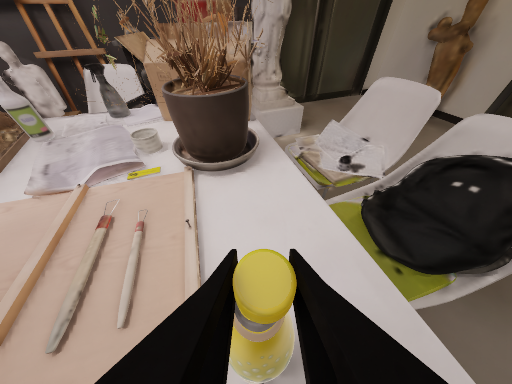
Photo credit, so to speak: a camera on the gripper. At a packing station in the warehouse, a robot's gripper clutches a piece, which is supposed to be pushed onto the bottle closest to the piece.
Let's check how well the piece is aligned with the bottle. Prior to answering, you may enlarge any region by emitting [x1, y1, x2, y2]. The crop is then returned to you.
[210, 240, 320, 350]
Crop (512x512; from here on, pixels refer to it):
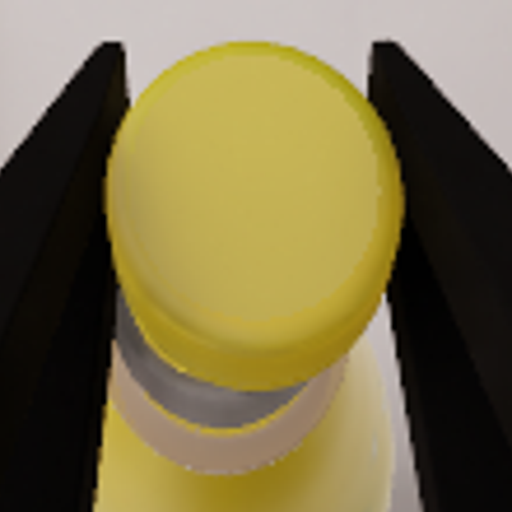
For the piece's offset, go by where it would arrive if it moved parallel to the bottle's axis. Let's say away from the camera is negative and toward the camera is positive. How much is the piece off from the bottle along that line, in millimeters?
-3.5 mm
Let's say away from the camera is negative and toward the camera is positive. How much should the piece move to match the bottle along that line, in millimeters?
+3.5 mm
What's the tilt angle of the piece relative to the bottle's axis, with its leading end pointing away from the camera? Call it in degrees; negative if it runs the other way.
4
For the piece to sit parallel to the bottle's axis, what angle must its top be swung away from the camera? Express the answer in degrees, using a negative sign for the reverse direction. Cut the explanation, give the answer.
4
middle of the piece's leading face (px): (251, 226)
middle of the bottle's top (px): (221, 267)
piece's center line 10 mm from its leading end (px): (252, 199)
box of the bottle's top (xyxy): [108, 154, 333, 404]
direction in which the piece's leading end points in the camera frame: [0.02, 0.67, 0.74]
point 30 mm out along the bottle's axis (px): (219, 157)
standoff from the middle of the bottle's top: 3.2 mm
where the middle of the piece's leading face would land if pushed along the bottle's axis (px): (250, 236)
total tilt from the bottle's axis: 4 degrees
